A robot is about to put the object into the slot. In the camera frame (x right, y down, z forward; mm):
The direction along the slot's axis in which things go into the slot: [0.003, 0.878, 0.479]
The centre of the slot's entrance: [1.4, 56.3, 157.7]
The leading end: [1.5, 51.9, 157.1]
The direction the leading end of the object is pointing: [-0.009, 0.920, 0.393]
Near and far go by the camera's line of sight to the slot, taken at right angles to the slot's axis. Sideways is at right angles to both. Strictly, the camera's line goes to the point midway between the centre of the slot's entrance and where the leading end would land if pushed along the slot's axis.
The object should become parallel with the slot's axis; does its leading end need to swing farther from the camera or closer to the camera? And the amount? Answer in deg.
5.5° farther
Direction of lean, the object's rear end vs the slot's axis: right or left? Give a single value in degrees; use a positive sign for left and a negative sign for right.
-0.6
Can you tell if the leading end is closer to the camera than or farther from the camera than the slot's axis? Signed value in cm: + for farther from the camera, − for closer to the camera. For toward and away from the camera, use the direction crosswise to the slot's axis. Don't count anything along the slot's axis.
0.2
